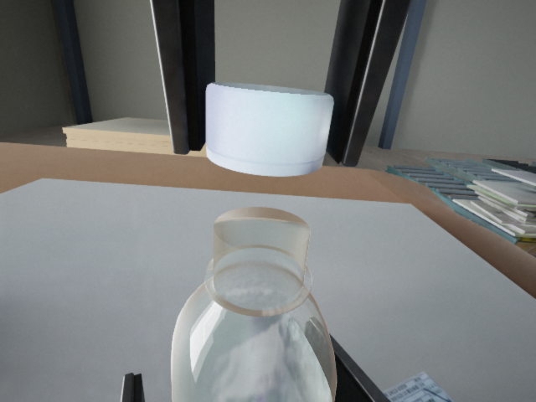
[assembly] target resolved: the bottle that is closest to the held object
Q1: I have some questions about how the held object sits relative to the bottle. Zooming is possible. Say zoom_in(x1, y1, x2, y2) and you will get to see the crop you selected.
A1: zoom_in(100, 60, 400, 360)
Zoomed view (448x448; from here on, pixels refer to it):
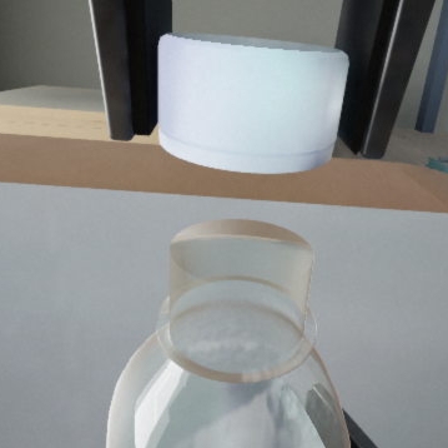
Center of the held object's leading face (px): (246, 142)
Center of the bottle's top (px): (242, 247)
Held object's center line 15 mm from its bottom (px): (252, 70)
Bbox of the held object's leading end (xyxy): [159, 121, 332, 173]
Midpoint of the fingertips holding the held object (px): (248, 121)
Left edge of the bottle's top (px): (170, 242)
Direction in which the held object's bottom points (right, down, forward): [-0.09, 0.90, 0.43]
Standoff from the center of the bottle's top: 23 mm
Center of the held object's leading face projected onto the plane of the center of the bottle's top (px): (239, 238)
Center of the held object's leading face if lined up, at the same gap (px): (249, 148)

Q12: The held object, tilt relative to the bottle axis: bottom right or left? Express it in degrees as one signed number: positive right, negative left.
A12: -1

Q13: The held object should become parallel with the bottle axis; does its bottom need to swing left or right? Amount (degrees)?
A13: 1° right

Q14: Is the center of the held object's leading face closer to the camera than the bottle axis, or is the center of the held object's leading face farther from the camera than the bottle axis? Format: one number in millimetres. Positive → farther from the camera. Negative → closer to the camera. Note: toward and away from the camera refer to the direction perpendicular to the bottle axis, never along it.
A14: 5

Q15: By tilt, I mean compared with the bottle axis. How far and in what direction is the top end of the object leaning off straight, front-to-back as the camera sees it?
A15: 4° toward the camera

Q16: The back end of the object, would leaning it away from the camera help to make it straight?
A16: Yes

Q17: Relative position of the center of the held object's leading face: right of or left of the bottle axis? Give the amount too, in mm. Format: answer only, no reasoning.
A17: 1 mm left
